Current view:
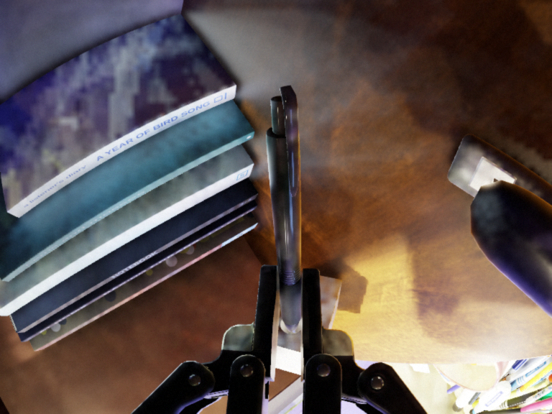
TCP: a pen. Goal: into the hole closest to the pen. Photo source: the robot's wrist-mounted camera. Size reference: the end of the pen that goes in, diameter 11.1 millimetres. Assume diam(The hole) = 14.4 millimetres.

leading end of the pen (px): (291, 332)
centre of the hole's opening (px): (291, 324)
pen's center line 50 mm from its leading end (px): (290, 289)
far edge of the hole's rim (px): (291, 315)
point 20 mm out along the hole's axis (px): (291, 307)
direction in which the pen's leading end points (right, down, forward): [0.06, 0.77, 0.64]
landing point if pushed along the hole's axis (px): (291, 332)
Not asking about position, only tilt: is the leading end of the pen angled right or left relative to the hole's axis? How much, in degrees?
0 deg
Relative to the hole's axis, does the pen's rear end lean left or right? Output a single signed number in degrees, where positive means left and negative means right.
0
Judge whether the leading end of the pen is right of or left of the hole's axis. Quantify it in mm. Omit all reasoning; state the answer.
0.0 mm
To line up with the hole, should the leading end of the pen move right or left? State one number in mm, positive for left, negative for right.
0.0
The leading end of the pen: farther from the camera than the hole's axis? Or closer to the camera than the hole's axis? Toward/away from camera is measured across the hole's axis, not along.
closer
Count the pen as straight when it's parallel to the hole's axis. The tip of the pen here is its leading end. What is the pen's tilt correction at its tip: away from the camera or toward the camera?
The tip needs 5° toward the camera.
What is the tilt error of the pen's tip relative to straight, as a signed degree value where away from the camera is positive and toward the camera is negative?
+5°
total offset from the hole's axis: 6.4 mm
